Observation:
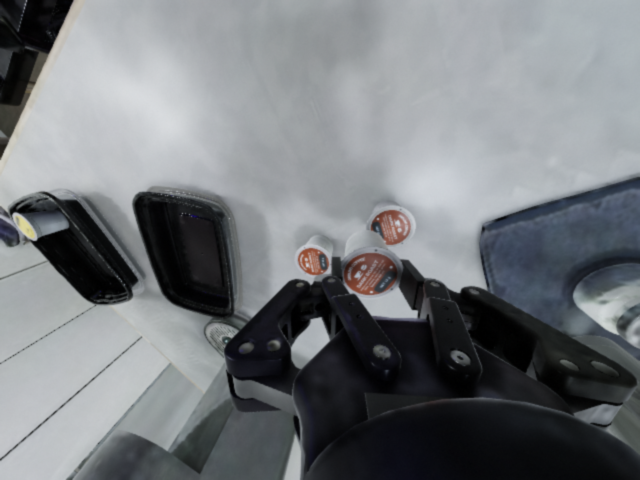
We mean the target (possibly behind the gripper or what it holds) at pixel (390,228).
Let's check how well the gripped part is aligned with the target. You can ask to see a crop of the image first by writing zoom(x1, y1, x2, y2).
zoom(280, 170, 450, 340)
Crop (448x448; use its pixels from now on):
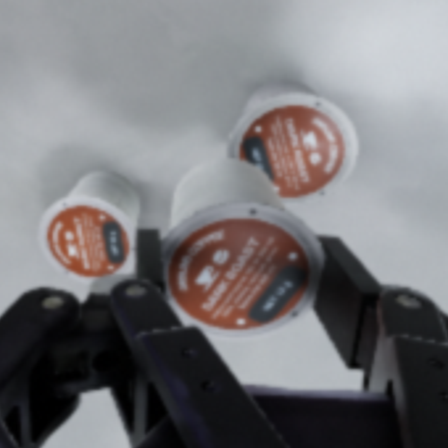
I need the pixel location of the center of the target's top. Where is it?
(290, 154)
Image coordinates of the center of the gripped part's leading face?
(223, 202)
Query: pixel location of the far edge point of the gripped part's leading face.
(228, 243)
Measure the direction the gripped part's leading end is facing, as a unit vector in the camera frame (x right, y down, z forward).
[0.10, -0.46, 0.88]
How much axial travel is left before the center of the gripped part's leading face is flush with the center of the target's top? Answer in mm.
Hard to tell from this far: about 22 to 46 mm. A closer look would help.
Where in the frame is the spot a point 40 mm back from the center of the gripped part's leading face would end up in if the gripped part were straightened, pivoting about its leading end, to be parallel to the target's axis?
(220, 263)
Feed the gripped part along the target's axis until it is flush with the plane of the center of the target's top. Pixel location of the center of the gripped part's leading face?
(225, 166)
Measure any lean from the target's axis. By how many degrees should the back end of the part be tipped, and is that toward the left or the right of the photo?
6°, toward the left.
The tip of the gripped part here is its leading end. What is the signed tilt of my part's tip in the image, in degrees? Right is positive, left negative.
-6°
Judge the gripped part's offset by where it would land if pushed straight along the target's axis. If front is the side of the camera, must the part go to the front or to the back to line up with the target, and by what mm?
To the front, 2.8 mm.
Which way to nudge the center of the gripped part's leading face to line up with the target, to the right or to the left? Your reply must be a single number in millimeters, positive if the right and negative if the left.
26.4
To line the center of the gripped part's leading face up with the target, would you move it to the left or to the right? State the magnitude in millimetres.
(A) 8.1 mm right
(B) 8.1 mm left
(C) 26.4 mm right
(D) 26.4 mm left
C
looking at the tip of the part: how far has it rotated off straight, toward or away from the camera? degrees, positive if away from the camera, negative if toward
-2°
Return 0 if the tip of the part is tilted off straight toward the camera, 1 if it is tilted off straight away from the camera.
0
